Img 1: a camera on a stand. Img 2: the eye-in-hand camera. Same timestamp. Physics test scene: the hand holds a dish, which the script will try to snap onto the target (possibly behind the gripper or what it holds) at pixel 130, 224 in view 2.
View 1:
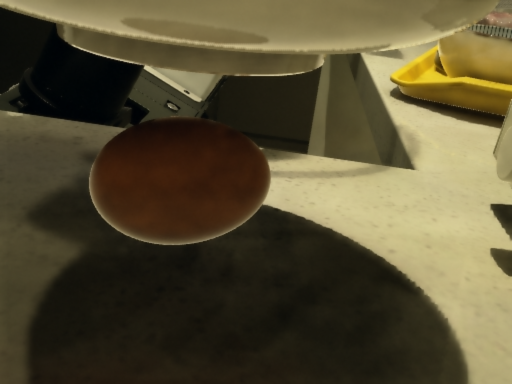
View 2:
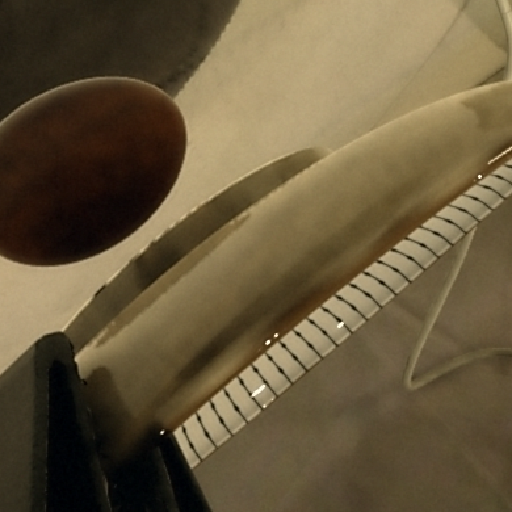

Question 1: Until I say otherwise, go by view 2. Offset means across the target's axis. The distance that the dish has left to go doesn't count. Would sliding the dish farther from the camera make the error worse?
No
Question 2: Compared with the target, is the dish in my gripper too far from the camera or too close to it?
It's too close to the camera.
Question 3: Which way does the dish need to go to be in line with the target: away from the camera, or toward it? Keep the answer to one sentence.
It needs to go away from the camera.
